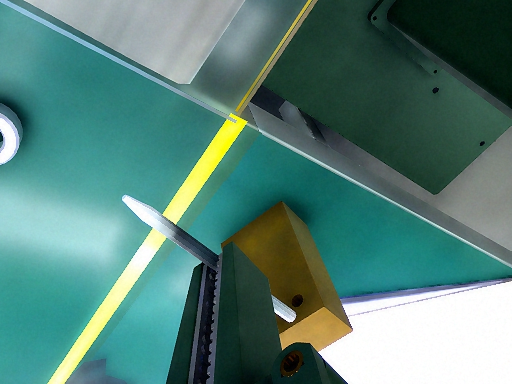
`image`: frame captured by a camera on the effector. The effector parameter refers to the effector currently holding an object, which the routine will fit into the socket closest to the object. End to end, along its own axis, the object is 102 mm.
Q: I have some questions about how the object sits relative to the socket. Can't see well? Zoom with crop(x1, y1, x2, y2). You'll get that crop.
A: crop(240, 280, 340, 380)
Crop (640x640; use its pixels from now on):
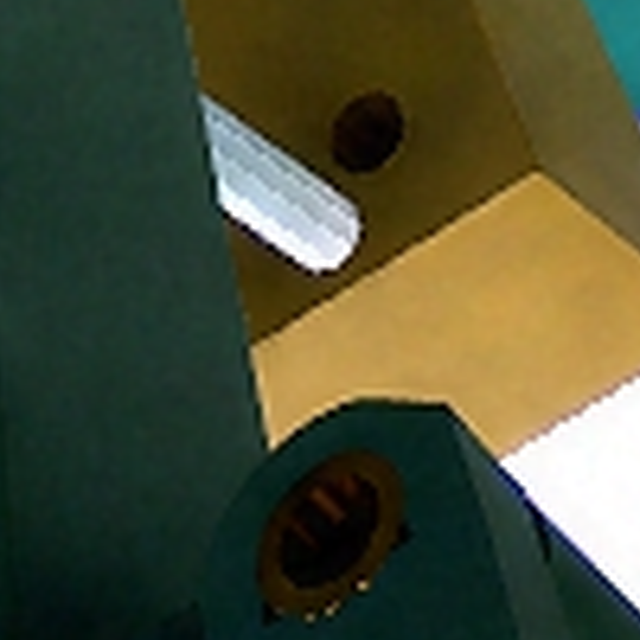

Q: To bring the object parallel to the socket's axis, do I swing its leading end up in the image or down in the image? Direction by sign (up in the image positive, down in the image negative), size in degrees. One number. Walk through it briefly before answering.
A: Leading end at x=334, y=238
10 mm back along its center line: x=258, y=184
If it were straight, that would be at x=257, y=182
The difference has a component of 0.3 px down in the image
At about 14.57 px/mm, that's 0.3 / 14.57 = 0.0 mm
Its rear end leans asin(0.0 / 10) = 0° that way
Answer: 0

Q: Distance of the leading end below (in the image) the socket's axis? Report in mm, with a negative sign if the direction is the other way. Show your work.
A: Leading end at x=334, y=238, socket at x=366, y=132
Gap along the axis ≈ 0.8 mm
Pushed straight in, it lands at x=340, y=242
Its miss has a component of 103.7 px down in the image
Scale that way ≈ 13.92 px/mm
Offset = 103.7 / 13.92 = 7.4 mm
Answer: +7.4

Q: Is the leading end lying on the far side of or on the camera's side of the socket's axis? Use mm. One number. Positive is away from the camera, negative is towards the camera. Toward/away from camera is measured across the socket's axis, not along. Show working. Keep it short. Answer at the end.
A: Leading end at x=334, y=238, socket at x=366, y=132
Gap along the axis ≈ 0.8 mm
Pushed straight in, it lands at x=340, y=242
Its miss has a component of 41.6 px towards the camera
Scale that way ≈ 10.69 px/mm
Offset = 41.6 / 10.69 = 3.9 mm
Answer: -3.9

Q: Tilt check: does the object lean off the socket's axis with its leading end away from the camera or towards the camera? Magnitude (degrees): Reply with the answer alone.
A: away, 1 deg

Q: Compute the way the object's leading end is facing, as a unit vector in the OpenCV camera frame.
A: [0.58, 0.55, 0.61]
